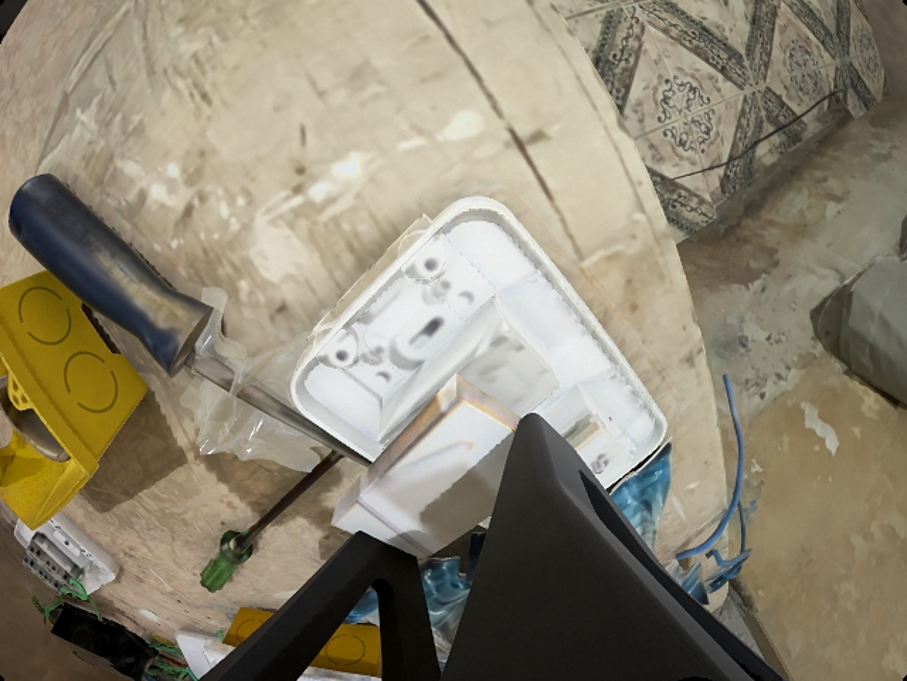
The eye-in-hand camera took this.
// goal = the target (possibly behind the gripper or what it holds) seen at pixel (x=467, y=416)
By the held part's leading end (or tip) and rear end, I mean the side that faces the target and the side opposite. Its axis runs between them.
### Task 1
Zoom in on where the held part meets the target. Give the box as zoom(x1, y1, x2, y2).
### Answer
zoom(250, 200, 630, 580)
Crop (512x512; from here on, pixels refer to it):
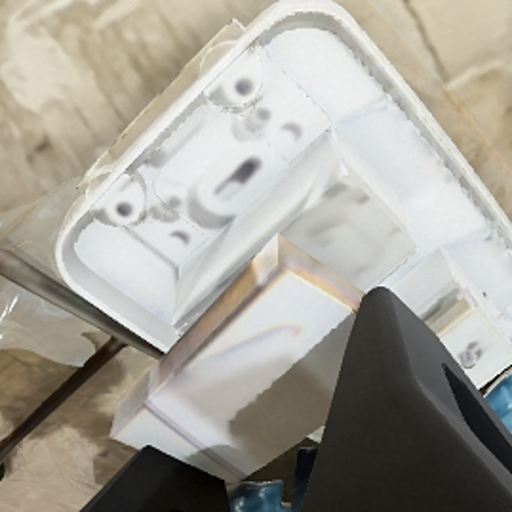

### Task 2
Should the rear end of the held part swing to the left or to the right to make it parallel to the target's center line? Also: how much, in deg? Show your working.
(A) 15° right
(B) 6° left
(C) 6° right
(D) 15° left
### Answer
Leading end at (254, 373)
10 mm back along its center line: (252, 420)
If it were straight, that would be at (259, 419)
The difference has a component of 6.9 px to the left
At about 6.69 px/mm, that's 6.9 / 6.69 = 1.0 mm
Its rear end leans asin(1.0 / 10) = 6° that way, so its leading end points to the right
Final answer: C

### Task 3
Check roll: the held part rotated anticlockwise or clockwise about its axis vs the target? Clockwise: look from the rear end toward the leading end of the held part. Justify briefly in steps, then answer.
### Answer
Across its leading end, its midline runs from (183, 332) to (317, 406)
Matched to the target, that would run from (190, 326) to (309, 411)
So it's rolled about 8° anticlockwise
Final answer: anticlockwise

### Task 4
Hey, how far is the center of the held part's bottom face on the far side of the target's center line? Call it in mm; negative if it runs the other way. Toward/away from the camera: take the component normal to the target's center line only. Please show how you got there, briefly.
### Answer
Leading end at (254, 373), target at (292, 291)
Gap along the axis ≈ 18.3 mm
Pushed straight on, it lands at (246, 304)
Its miss has a component of 5.2 px further from the camera
Scale that way ≈ 4.13 px/mm
Offset = 5.2 / 4.13 = 1.3 mm
Final answer: 1.3

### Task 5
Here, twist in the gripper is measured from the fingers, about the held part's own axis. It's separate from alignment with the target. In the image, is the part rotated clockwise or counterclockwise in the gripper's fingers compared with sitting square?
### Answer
counterclockwise

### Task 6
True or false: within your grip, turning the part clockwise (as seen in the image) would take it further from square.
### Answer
False

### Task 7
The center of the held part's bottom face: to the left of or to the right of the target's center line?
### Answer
left

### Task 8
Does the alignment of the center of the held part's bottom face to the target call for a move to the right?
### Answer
yes

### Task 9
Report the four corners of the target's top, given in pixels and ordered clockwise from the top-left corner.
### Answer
(166, 328), (347, 171), (421, 249), (249, 382)

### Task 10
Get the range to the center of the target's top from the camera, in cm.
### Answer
10.0 cm

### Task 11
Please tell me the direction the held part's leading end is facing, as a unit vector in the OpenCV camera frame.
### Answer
[-0.01, -0.44, 0.90]
